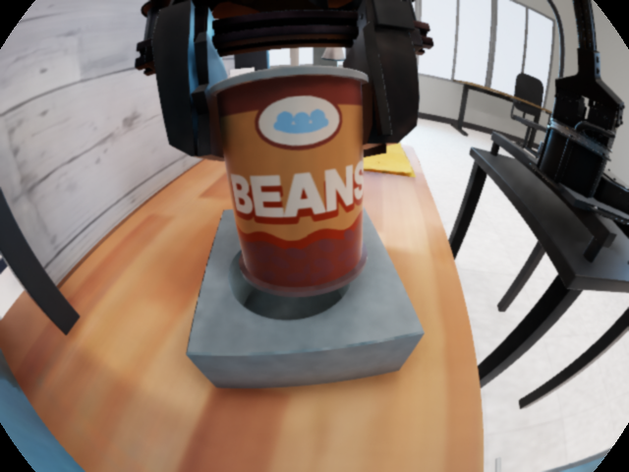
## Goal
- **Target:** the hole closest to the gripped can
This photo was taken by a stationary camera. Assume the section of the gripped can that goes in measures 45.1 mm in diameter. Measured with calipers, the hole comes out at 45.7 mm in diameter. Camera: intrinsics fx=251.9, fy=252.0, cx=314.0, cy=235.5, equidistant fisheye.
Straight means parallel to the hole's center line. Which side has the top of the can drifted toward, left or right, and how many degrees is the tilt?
Left, 3°
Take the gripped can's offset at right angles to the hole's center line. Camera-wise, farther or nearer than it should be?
Farther
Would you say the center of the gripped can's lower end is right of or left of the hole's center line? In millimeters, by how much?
5 mm right
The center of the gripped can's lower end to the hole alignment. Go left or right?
Left
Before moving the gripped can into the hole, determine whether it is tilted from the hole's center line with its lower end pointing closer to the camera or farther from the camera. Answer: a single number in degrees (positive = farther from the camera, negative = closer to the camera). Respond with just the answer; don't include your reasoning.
-11
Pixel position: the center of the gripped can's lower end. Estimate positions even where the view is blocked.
(303, 255)
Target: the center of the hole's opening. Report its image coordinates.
(289, 267)
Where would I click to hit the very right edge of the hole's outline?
(351, 263)
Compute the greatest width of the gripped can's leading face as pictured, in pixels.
127
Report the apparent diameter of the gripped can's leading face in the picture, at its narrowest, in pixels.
68
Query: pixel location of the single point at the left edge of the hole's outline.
(228, 270)
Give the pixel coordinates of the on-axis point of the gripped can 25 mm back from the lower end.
(296, 186)
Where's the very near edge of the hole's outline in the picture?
(291, 320)
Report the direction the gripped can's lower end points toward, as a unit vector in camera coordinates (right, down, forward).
[0.06, 0.89, 0.46]
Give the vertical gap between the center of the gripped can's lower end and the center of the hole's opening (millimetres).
5
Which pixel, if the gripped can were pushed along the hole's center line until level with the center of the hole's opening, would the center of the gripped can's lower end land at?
(303, 265)
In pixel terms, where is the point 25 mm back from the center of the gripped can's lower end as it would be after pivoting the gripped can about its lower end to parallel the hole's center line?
(301, 192)
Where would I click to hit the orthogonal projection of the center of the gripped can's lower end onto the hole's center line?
(288, 257)
